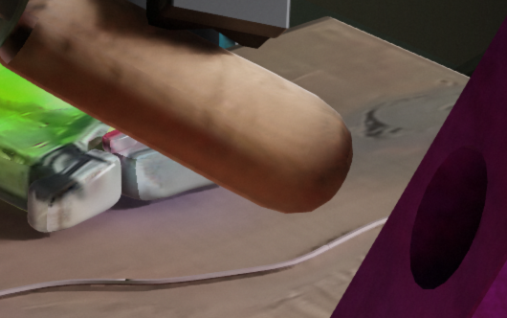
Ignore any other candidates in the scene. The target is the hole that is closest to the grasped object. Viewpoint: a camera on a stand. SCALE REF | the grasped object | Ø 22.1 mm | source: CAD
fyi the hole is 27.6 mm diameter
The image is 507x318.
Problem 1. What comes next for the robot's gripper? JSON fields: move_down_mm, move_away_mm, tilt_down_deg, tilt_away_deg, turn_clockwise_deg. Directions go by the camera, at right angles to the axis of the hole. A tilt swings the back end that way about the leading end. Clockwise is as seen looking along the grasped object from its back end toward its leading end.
{"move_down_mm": 0.4, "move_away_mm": -0.3, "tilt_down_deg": 8, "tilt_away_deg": -4, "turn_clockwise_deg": 0}
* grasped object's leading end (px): (339, 177)
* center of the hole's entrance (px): (447, 217)
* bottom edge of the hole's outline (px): (422, 289)
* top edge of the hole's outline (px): (472, 145)
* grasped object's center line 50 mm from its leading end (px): (100, 53)
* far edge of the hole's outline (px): (418, 207)
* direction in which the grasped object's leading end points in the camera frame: [0.86, 0.44, 0.25]
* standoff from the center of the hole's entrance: 23 mm
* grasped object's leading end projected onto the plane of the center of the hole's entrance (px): (448, 214)
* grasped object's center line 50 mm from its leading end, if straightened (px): (90, 91)
